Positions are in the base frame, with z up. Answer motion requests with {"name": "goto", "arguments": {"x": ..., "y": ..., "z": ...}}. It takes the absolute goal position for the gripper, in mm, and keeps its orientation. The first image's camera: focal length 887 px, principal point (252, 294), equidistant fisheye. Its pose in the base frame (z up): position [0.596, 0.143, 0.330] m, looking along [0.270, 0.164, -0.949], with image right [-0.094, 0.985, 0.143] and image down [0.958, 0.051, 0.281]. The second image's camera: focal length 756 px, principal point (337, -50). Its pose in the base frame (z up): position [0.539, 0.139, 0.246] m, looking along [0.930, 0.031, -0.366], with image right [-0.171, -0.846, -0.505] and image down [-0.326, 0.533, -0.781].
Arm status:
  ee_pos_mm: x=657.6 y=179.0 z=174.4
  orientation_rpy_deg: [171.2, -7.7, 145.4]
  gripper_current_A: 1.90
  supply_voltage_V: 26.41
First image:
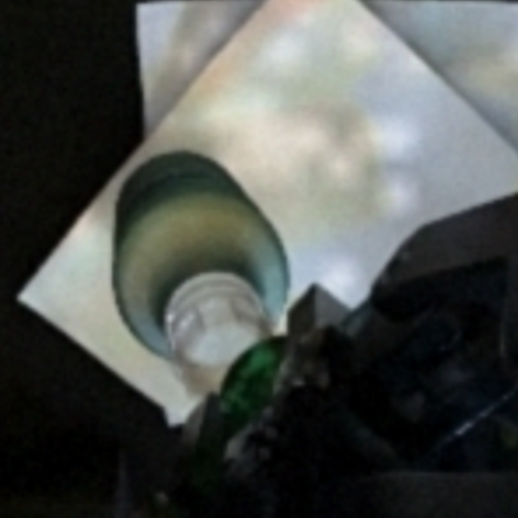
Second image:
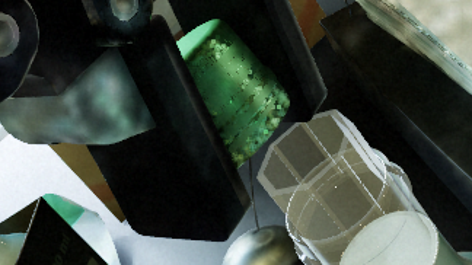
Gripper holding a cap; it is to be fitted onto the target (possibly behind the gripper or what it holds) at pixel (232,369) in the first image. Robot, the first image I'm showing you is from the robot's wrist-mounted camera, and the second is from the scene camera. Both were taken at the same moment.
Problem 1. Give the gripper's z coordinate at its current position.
174.4
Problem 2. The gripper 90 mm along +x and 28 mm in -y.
{"name": "goto", "arguments": {"x": 747.6, "y": 151.0, "z": 174.4}}
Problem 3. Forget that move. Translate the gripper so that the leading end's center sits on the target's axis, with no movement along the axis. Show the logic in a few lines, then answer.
Now at x=657.6 y=179.0 z=174.4
Move by x=-0.2 y=-8.8 z=0.0
x: 657.6 - 0.2 = 657.4
y: 179.0 - 8.8 = 170.2
z: 174.4 + 0.0 = 174.4
So: {"name": "goto", "arguments": {"x": 657.4, "y": 170.2, "z": 174.4}}
